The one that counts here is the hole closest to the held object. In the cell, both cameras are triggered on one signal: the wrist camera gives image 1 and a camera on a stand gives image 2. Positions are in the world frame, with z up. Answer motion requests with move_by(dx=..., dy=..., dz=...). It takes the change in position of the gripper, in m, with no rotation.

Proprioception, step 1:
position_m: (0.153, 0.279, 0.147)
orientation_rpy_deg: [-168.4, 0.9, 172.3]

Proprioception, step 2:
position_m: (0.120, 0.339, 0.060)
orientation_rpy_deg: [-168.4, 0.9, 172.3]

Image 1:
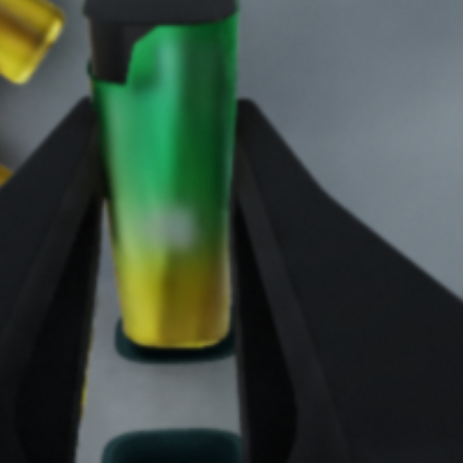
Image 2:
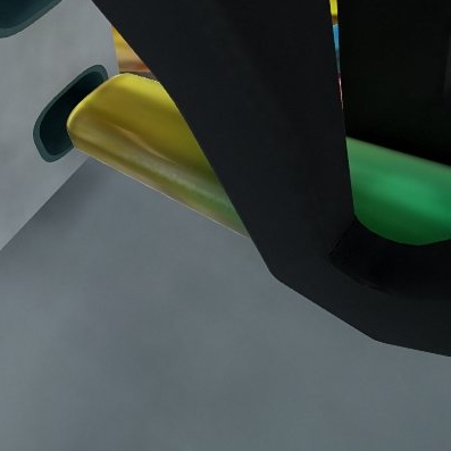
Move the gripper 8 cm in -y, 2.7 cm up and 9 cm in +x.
move_by(dx=0.090, dy=-0.080, dz=0.027)
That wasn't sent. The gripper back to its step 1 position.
move_by(dx=0.033, dy=-0.060, dz=0.087)
